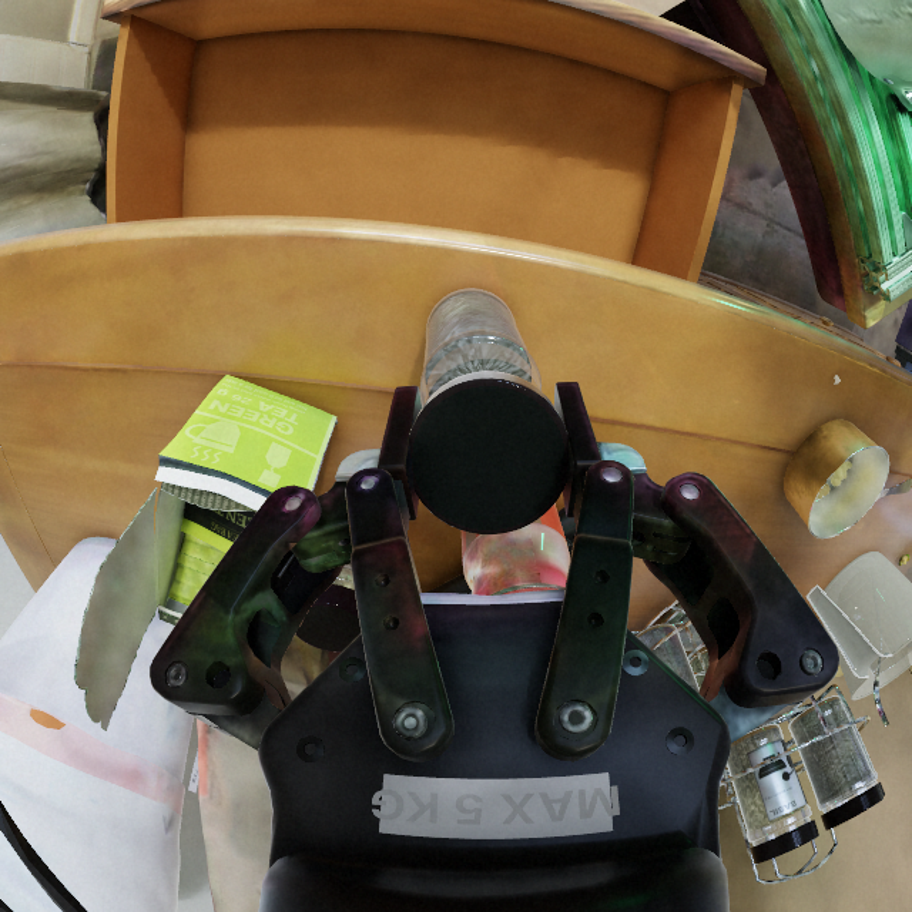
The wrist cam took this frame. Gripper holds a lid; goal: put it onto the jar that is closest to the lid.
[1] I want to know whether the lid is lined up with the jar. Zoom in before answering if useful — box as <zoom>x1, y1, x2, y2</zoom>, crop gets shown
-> <zoom>330, 310, 640, 620</zoom>
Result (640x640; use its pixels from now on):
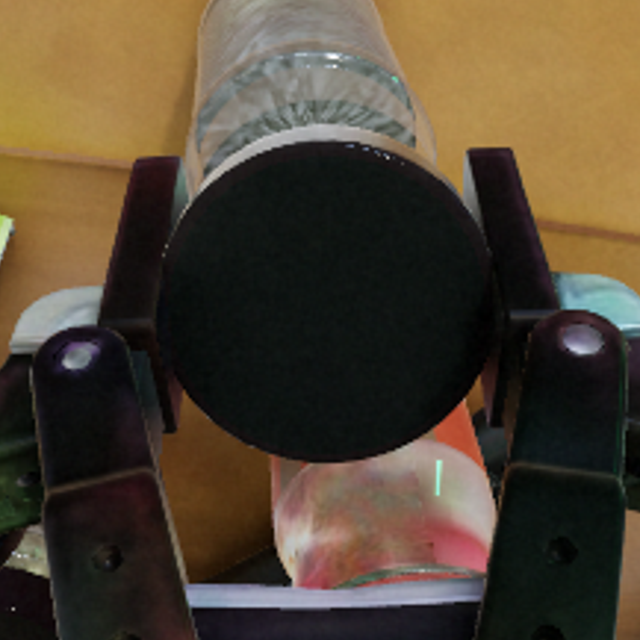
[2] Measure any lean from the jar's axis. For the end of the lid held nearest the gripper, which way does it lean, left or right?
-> left
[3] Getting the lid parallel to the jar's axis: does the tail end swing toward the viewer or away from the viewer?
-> Away
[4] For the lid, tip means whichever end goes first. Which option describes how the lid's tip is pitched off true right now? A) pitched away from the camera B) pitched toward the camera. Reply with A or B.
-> A
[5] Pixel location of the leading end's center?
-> (327, 282)
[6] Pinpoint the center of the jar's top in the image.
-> (312, 174)
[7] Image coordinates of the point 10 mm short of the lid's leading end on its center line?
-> (327, 306)
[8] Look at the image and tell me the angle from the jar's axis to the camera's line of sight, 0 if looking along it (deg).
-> 27
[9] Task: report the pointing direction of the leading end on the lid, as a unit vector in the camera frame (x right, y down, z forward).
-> [0.07, -0.33, 0.94]
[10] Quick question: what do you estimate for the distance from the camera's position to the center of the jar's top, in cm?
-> 16.3 cm
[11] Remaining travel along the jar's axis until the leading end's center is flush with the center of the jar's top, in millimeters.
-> 33.9 mm
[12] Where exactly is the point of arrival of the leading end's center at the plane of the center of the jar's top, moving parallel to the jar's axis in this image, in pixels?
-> (310, 175)
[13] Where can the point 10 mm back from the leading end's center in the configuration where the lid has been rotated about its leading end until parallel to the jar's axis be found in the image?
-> (333, 323)
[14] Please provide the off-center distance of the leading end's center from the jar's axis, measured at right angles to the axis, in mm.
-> 0.5
